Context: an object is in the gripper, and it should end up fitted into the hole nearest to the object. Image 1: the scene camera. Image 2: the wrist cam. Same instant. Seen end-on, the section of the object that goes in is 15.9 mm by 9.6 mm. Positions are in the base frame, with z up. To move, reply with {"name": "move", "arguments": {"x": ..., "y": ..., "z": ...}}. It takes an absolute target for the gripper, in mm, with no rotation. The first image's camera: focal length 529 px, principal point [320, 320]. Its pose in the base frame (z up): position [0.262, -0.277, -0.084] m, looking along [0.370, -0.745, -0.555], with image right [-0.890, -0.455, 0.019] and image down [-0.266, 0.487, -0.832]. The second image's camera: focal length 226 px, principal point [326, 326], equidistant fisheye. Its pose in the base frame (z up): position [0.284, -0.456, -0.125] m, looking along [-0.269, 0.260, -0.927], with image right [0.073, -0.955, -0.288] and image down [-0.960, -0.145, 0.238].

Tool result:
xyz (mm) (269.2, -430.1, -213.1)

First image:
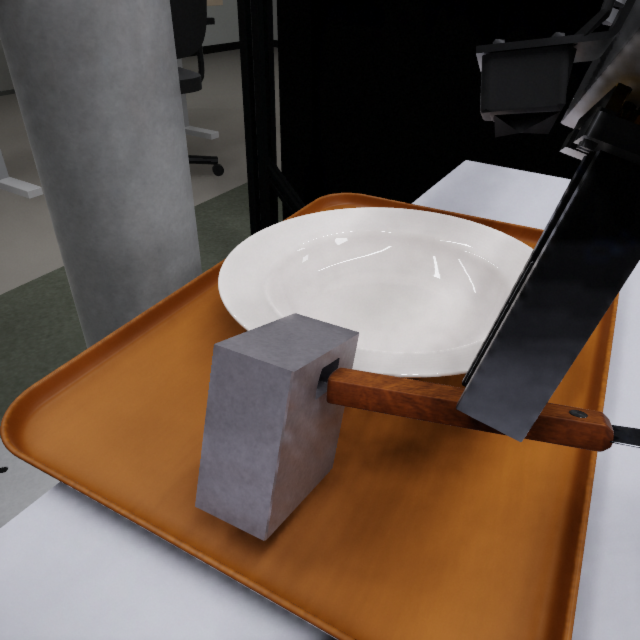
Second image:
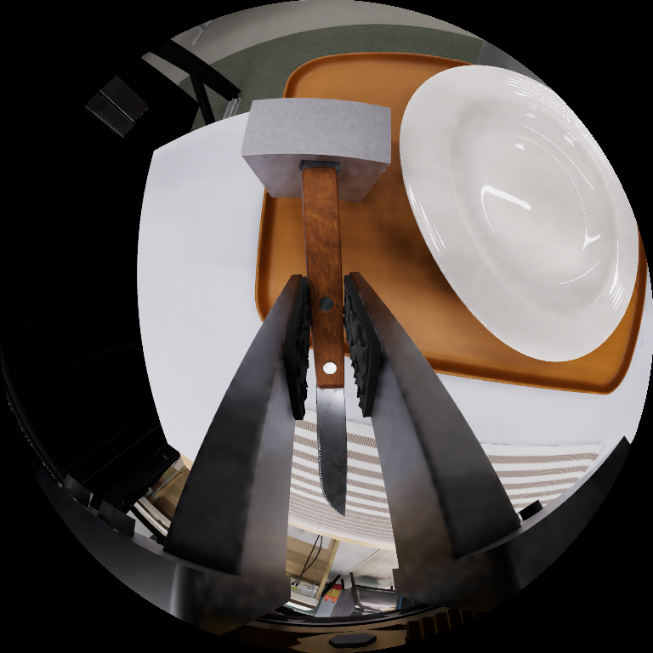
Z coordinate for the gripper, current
-213.1

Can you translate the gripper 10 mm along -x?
{"name": "move", "arguments": {"x": 259.2, "y": -430.1, "z": -213.1}}

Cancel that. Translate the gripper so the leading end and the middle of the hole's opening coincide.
{"name": "move", "arguments": {"x": 270.8, "y": -431.1, "z": -211.5}}
